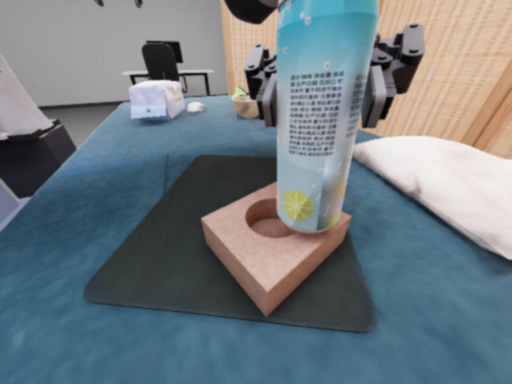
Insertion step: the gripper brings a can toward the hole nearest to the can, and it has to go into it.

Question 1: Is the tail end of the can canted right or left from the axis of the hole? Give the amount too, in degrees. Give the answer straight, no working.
4.3° left
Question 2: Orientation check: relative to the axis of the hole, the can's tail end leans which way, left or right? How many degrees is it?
4.3° left
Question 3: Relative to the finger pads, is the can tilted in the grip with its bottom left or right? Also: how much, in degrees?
0.5° right
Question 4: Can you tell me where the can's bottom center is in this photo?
(306, 216)
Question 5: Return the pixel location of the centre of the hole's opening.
(274, 215)
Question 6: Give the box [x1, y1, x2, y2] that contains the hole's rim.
[245, 198, 304, 238]
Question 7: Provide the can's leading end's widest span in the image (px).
54
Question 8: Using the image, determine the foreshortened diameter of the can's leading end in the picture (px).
31
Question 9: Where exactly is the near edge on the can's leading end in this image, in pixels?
(306, 234)
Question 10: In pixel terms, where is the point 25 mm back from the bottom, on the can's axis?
(308, 193)
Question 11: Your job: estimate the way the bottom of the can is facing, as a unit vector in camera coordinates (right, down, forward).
[0.06, 0.87, 0.49]
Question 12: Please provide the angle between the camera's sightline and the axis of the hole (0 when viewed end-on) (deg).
48.4
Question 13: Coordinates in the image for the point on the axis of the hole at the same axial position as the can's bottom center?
(274, 212)
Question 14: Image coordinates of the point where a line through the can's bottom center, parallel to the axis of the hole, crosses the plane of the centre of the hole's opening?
(306, 219)
